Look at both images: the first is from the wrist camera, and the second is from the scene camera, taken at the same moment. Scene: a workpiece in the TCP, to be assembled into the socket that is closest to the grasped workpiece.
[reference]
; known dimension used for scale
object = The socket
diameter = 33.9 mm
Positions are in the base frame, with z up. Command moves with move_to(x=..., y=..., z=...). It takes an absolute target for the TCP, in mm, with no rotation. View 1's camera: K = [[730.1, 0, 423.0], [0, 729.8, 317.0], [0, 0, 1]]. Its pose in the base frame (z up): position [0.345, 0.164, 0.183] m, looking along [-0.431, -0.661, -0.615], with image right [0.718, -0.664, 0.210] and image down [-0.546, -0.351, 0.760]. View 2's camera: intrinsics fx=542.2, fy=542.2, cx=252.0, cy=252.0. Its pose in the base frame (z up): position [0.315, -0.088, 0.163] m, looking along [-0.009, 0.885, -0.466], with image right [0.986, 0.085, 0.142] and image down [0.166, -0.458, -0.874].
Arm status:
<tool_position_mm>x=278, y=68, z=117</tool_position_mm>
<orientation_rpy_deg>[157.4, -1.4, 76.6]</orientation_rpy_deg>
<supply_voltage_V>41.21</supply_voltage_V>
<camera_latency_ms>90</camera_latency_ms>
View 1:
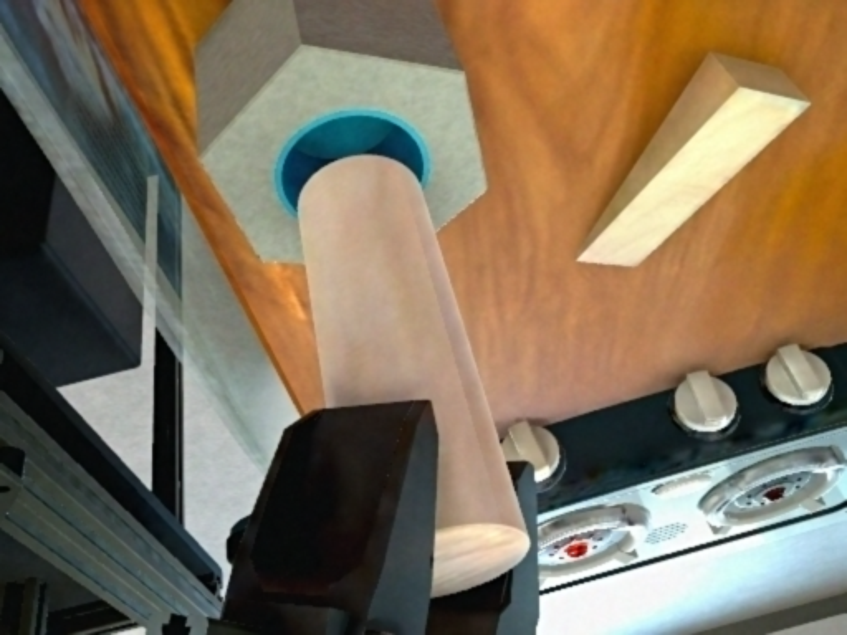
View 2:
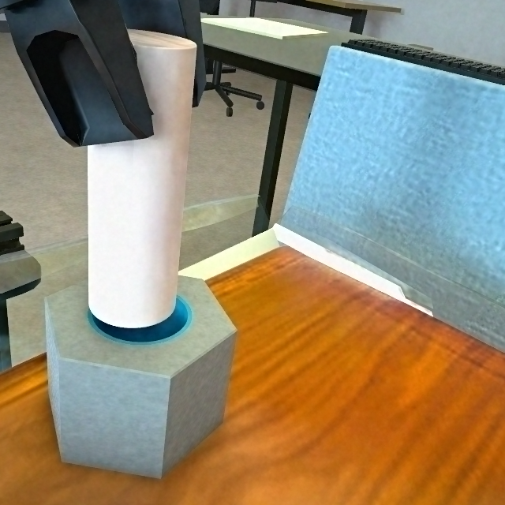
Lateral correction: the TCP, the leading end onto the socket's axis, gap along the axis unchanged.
move_to(x=280, y=71, z=117)

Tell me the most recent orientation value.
[157.4, -1.4, 76.6]

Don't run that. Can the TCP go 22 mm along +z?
move_to(x=278, y=68, z=139)
